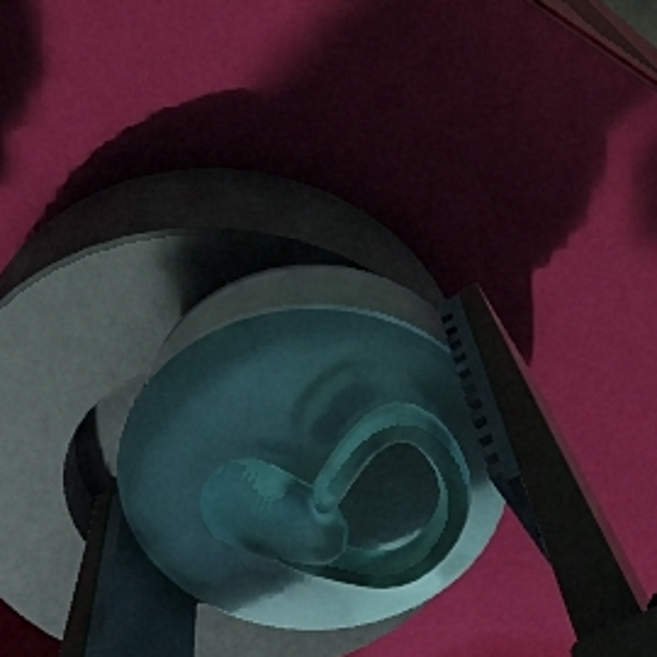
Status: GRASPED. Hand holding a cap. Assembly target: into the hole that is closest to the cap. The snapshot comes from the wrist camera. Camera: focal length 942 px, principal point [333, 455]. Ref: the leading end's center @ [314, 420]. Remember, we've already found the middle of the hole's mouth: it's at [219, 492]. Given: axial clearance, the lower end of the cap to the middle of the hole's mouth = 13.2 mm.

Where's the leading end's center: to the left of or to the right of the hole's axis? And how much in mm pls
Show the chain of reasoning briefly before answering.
Leading end at [314, 420], hole at [219, 492]
Gap along the axis ≈ 13.2 mm
Pushed straight in, it lands at [311, 384]
Its miss has a component of 91.7 px to the right
Scale that way ≈ 4.78 px/mm
Offset = 91.7 / 4.78 = 19.2 mm
Answer: 19.2 mm right

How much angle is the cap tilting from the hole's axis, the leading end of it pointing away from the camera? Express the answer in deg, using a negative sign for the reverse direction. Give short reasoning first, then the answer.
If it were straight, the cap would be seen about 33° from end-on
It's seen about 32° from end-on
Its rear end leans 33 - 32 = 1° nearer to the camera, so its leading end points further from the camera
Answer: 1

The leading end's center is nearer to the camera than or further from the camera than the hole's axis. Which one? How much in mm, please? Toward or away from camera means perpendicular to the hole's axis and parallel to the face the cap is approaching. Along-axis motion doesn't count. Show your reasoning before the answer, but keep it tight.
Leading end at [314, 420], hole at [219, 492]
Gap along the axis ≈ 13.2 mm
Pushed straight in, it lands at [311, 384]
Its miss has a component of 107.5 px nearer to the camera
Scale that way ≈ 3.95 px/mm
Offset = 107.5 / 3.95 = 27.2 mm
Answer: 27.2 mm nearer

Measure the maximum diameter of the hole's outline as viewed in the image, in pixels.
309

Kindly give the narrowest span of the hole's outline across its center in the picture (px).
244

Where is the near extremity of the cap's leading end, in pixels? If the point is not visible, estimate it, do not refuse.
[319, 261]
